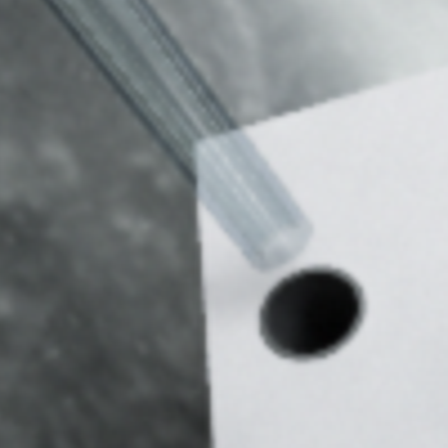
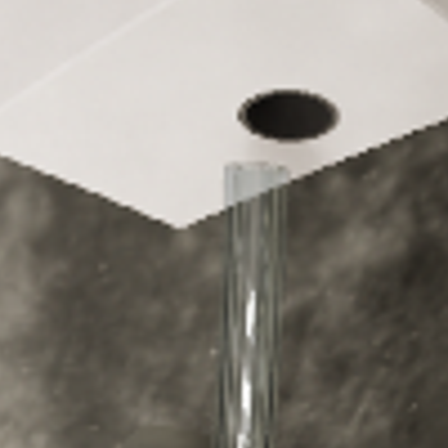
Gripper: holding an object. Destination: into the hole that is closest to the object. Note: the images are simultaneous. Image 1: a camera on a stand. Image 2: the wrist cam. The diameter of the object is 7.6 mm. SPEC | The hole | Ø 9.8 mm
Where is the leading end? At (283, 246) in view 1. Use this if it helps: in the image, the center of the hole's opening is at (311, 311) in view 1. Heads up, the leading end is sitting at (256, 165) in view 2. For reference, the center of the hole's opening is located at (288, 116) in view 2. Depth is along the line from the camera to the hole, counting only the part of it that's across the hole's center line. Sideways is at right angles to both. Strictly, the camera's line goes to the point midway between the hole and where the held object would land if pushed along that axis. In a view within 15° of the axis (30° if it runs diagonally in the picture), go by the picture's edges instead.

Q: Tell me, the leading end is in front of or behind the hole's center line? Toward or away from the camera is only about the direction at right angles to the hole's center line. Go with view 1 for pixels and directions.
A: Behind
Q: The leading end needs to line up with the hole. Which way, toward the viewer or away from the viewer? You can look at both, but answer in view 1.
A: Toward
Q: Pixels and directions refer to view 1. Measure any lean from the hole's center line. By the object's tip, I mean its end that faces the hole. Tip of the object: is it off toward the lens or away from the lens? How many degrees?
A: Toward the lens, 21°
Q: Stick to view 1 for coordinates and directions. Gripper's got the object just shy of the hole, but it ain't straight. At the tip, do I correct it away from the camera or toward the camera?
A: Away
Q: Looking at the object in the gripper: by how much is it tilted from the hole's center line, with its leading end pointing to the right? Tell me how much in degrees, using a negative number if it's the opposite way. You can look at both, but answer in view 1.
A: 9
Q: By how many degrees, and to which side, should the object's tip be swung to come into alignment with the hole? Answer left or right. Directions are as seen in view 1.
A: 9 degrees, left
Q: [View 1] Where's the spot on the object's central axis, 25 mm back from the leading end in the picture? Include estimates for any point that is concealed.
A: (132, 48)
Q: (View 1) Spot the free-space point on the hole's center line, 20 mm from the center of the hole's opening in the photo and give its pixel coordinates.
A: (247, 186)
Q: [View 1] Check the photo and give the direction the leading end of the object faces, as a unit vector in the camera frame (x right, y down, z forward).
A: [0.50, 0.71, 0.49]
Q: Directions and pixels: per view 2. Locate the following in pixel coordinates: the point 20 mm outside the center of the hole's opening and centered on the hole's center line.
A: (294, 272)
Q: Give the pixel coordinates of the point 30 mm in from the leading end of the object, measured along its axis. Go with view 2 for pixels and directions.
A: (245, 418)
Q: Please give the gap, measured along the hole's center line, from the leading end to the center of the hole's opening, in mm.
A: 3.8 mm
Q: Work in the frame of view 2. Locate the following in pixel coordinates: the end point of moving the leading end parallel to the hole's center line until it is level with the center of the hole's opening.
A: (255, 138)
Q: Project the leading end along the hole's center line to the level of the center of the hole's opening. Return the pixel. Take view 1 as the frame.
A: (294, 267)
